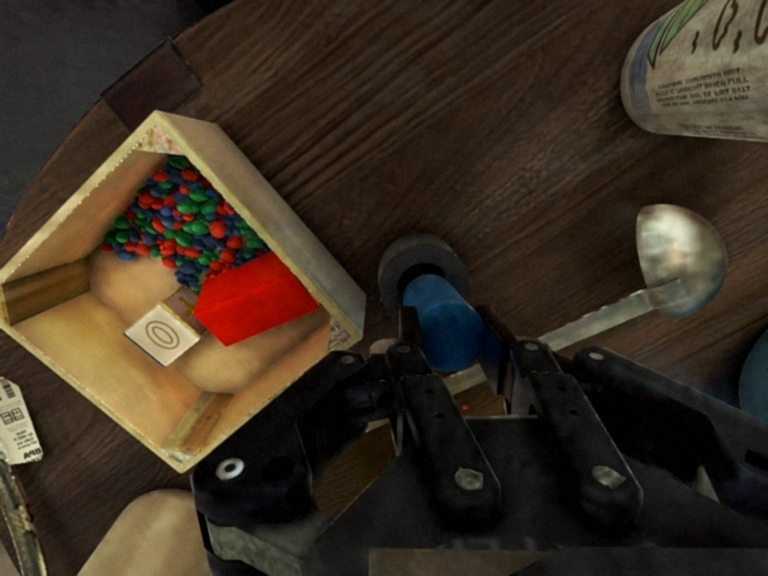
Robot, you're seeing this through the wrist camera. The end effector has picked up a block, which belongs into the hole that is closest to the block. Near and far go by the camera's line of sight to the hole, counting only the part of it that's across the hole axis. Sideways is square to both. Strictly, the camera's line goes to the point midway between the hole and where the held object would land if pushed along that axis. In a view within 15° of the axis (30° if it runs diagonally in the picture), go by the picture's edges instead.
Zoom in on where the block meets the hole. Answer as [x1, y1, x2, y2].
[340, 220, 530, 410]
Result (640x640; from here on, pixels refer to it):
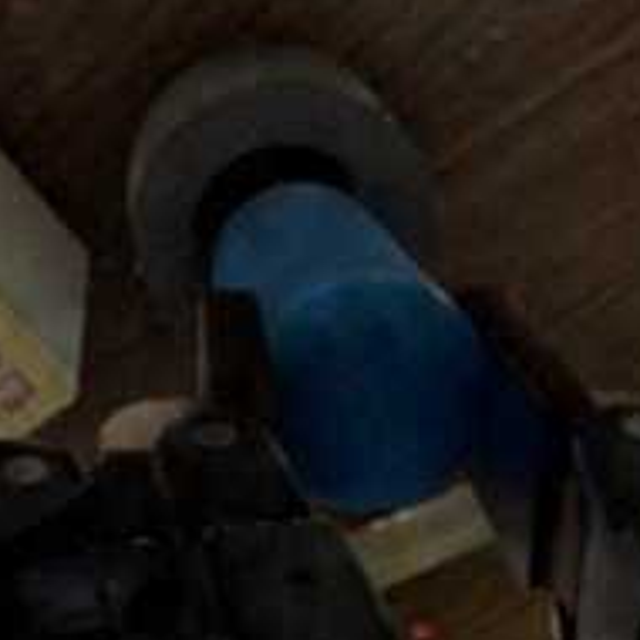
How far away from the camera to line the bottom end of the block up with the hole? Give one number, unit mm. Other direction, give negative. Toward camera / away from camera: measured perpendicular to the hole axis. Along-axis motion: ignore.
-6
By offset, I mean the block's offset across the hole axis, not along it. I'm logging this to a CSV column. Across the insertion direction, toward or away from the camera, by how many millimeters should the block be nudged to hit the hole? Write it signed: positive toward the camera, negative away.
6
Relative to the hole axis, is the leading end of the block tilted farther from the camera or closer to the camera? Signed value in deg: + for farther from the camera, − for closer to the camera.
+5
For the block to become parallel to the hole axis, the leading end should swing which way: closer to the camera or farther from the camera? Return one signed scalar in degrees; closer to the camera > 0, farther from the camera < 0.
+5
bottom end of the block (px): [298, 268]
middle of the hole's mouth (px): [283, 232]
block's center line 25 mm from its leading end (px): [323, 312]
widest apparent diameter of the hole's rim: 184 px
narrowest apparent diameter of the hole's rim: 172 px
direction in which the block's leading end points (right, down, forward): [-0.03, -0.23, 0.97]
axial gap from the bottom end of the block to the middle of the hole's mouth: 2 mm
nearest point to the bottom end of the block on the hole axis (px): [284, 235]
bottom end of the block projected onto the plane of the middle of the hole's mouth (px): [297, 264]
